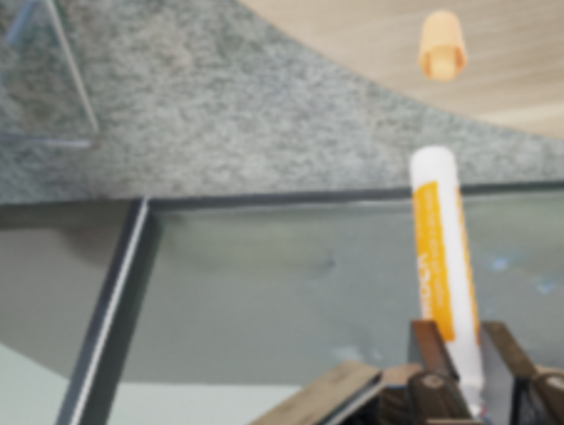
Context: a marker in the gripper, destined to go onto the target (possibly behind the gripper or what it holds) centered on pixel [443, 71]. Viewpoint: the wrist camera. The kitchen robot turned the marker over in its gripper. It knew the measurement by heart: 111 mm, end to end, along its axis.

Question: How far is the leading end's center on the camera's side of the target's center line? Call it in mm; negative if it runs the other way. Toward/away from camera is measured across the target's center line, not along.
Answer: -14.8

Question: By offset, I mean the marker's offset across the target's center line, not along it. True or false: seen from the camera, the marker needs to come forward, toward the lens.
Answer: True
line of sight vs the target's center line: 40 deg
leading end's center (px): (432, 161)
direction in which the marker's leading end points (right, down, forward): [0.01, -0.84, 0.54]

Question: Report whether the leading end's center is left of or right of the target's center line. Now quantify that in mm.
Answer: left, 5.7 mm

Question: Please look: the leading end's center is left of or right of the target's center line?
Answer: left

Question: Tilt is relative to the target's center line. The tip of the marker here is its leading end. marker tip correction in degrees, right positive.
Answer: 4
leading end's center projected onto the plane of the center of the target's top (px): (430, 100)
